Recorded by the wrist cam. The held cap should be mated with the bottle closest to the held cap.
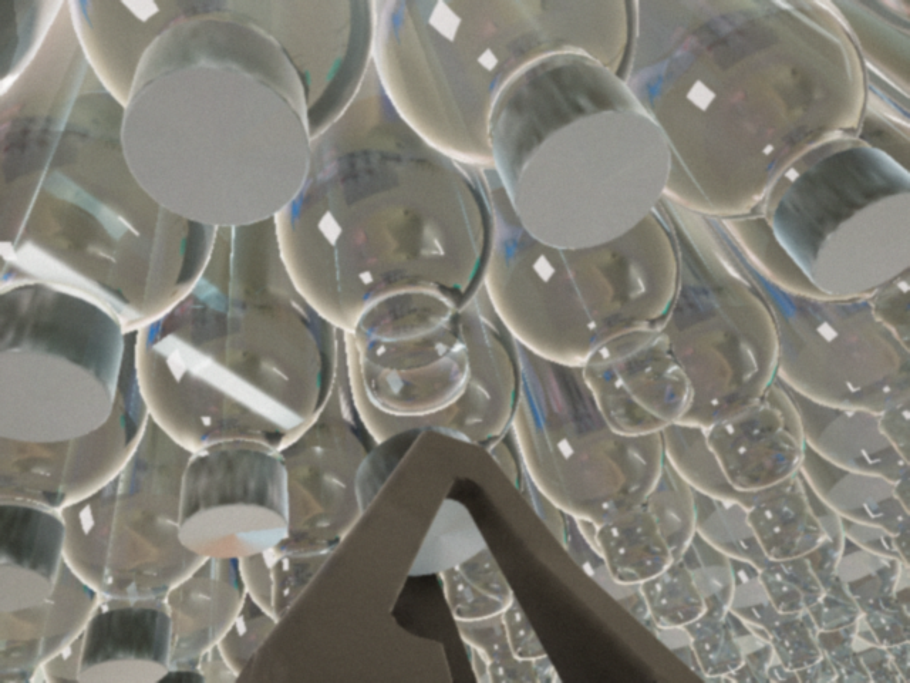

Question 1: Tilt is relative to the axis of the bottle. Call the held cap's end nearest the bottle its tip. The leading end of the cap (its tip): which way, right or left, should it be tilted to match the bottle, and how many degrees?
Right, 7°

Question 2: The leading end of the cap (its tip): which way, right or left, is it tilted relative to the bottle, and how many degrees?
Left, 7°

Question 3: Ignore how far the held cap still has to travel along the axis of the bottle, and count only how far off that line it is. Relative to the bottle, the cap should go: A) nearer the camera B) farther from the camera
A

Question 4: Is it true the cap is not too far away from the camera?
No

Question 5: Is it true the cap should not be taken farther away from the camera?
Yes

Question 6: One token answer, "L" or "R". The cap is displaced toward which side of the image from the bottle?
L

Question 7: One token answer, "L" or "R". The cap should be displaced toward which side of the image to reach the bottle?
R

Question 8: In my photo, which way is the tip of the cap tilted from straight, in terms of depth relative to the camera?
Away from the camera

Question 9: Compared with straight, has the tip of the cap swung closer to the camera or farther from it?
farther
